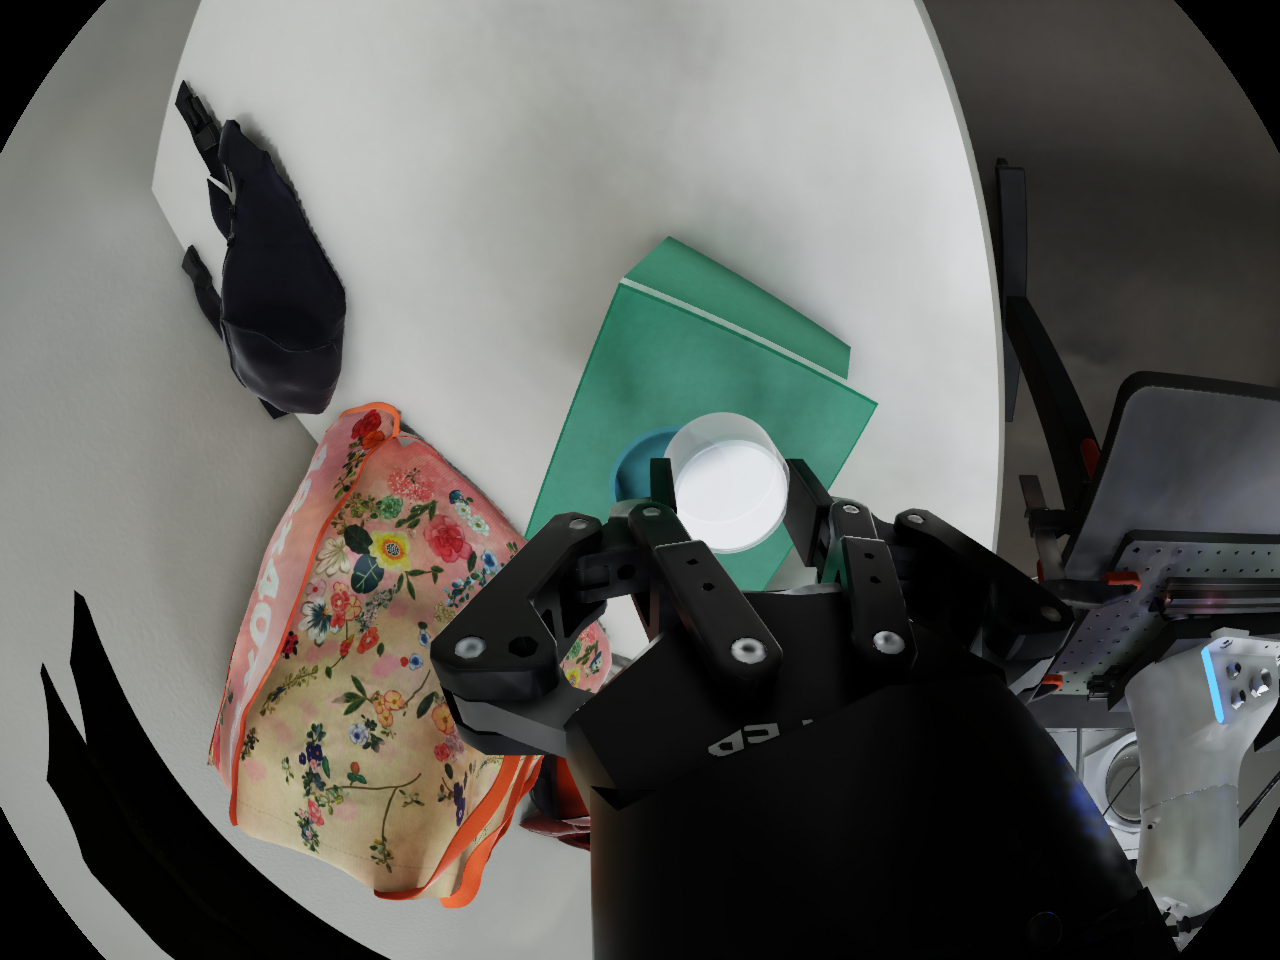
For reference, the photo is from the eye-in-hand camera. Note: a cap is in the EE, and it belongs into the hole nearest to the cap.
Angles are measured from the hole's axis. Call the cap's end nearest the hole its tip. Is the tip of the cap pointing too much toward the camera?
No

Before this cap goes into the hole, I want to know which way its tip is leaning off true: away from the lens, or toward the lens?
Away from the lens

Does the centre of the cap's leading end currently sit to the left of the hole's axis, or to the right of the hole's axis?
right

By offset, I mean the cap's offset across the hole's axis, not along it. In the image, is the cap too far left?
No

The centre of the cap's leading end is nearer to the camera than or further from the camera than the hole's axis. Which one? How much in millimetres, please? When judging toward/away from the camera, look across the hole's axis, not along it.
nearer, 5.0 mm

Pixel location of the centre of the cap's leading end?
x=719, y=470

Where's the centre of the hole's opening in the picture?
x=673, y=487

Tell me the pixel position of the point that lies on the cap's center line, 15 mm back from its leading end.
x=726, y=485

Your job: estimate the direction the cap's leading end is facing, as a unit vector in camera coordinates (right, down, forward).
[0.00, -0.37, 0.93]

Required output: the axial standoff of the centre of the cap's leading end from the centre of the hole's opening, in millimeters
3.7 mm

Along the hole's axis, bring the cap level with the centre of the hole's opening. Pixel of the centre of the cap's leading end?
x=718, y=466
